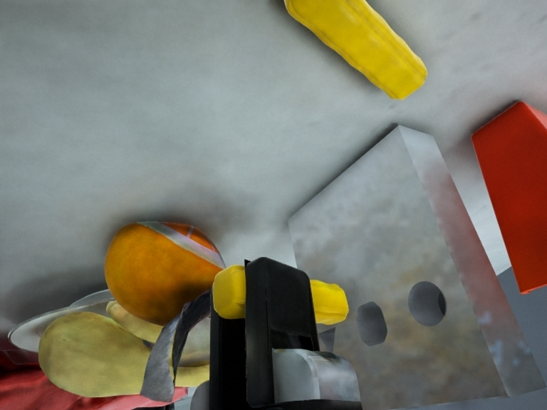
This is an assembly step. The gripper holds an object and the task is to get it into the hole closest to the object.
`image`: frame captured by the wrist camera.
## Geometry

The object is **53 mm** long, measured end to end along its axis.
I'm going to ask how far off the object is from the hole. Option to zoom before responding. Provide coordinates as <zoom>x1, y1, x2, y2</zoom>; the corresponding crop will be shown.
<zoom>290, 230, 420, 360</zoom>
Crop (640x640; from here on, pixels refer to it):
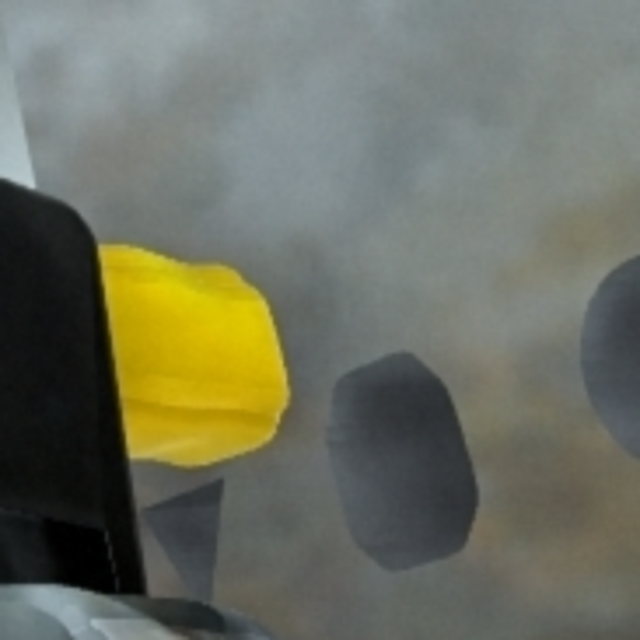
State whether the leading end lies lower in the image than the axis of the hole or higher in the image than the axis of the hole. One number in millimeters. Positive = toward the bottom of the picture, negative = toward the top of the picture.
-7
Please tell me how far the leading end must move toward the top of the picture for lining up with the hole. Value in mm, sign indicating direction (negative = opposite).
-7
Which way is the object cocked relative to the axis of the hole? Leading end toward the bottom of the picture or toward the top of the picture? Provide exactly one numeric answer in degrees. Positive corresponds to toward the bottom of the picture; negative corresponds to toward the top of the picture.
5
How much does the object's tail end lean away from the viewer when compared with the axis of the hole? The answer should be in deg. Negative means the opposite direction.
-15
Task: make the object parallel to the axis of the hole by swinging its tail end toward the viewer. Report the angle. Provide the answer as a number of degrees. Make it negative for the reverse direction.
-15
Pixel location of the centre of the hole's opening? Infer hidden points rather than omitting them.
(397, 460)
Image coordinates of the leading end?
(224, 367)
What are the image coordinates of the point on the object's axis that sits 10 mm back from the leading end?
(143, 357)
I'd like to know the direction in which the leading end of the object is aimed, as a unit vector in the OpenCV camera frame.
[0.69, 0.26, 0.68]
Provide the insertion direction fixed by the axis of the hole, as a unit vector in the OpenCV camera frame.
[0.85, 0.12, 0.51]
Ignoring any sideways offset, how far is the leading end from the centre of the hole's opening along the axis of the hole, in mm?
17 mm
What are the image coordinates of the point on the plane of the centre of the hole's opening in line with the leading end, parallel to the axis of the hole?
(392, 363)
